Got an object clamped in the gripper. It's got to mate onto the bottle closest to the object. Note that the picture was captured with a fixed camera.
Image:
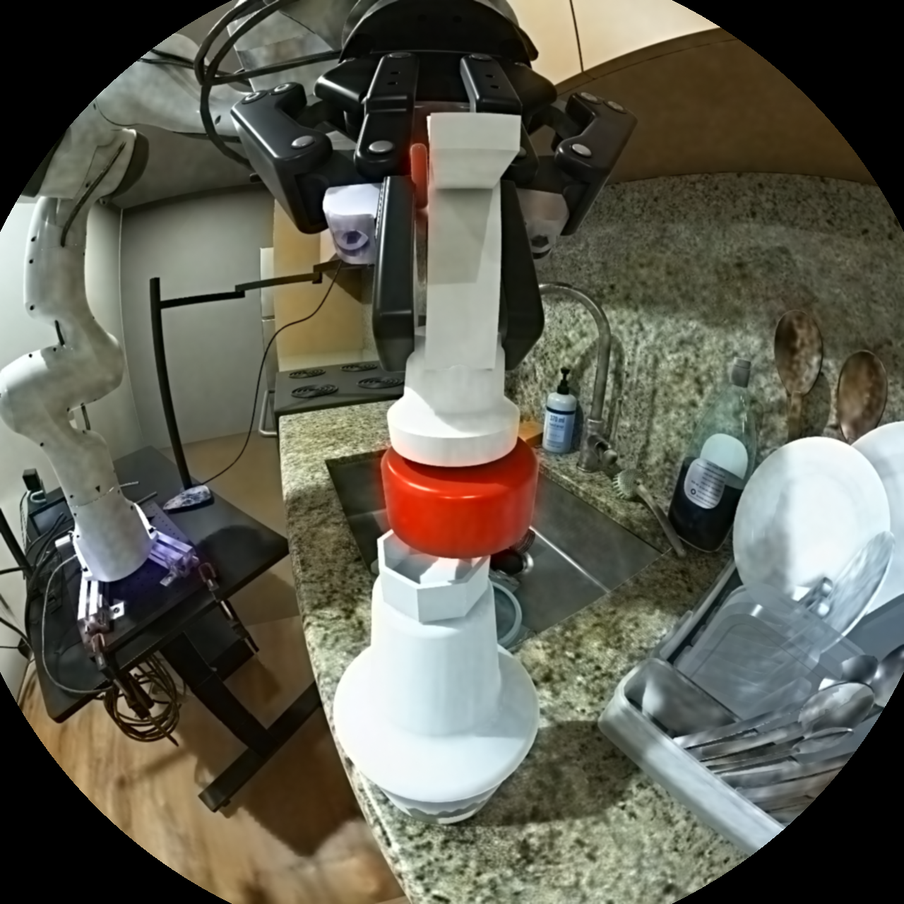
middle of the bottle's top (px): (432, 548)
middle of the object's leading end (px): (460, 507)
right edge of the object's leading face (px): (531, 505)
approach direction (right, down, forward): [-0.02, 0.91, 0.41]
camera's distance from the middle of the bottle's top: 8.3 cm
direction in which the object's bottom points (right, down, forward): [0.01, 0.89, 0.46]
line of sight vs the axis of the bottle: 50°
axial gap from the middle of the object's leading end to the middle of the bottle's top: 9.9 mm
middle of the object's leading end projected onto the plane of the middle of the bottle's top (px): (458, 541)
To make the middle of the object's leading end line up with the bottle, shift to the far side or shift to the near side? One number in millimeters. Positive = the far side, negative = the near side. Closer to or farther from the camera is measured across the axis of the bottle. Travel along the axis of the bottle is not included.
-2.6
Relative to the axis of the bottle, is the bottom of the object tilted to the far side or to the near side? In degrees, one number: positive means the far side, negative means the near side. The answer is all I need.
3
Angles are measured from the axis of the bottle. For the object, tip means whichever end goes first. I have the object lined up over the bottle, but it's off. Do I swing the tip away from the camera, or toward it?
Toward the camera.
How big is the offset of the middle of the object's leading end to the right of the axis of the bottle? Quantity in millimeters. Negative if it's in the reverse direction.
6.3
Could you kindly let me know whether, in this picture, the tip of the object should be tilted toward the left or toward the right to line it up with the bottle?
The tip should be tilted toward the left.
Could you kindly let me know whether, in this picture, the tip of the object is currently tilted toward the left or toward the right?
The tip is tilted toward the right.
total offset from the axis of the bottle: 6.9 mm
